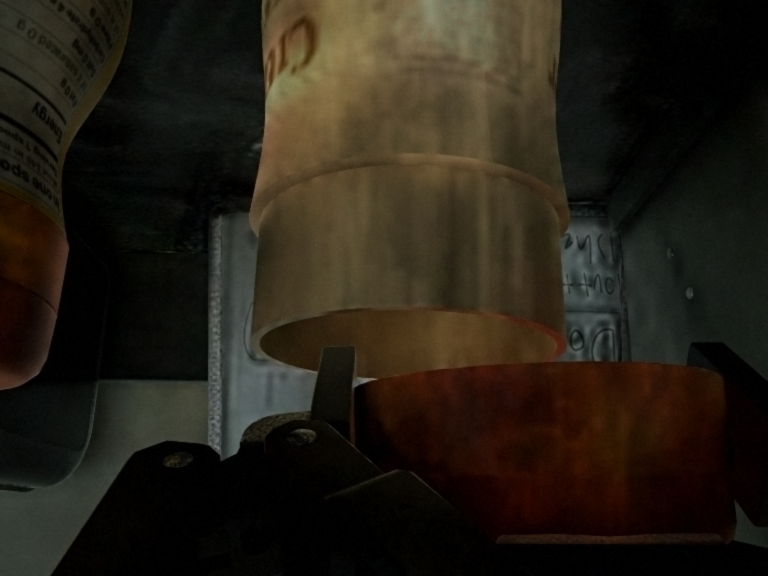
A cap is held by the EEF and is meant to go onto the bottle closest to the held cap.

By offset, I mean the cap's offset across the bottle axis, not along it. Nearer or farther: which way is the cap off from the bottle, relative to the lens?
Nearer
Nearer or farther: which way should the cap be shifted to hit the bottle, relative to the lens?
Farther
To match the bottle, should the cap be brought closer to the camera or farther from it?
Farther
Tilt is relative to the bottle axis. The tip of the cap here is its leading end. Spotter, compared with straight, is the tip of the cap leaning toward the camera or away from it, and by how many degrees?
Toward the camera, 4°
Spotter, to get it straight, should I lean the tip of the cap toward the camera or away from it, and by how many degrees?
Away from the camera, 4°
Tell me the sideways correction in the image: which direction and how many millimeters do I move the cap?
Left, 26.1 mm
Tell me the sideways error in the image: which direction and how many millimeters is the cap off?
Right, 26.1 mm
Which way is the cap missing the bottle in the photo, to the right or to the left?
It's missing it to the right.
